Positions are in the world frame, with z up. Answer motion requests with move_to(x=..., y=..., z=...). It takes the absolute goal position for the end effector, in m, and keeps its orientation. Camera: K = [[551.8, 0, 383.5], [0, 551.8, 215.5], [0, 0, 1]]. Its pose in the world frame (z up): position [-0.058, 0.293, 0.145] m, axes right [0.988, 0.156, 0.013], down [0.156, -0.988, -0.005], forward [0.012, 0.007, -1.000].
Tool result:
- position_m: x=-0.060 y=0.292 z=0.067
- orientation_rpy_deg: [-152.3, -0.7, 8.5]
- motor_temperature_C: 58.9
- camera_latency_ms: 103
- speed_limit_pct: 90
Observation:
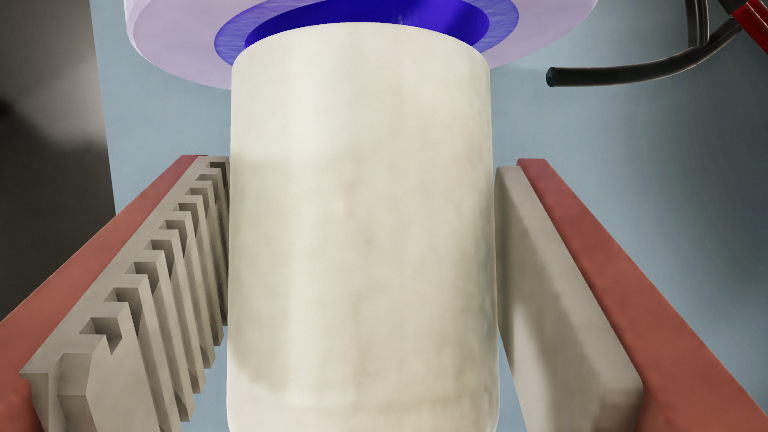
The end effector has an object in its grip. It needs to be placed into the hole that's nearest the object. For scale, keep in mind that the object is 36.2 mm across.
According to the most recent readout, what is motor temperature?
58.9 C
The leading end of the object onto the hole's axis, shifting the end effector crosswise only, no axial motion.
move_to(x=-0.059, y=0.292, z=0.060)
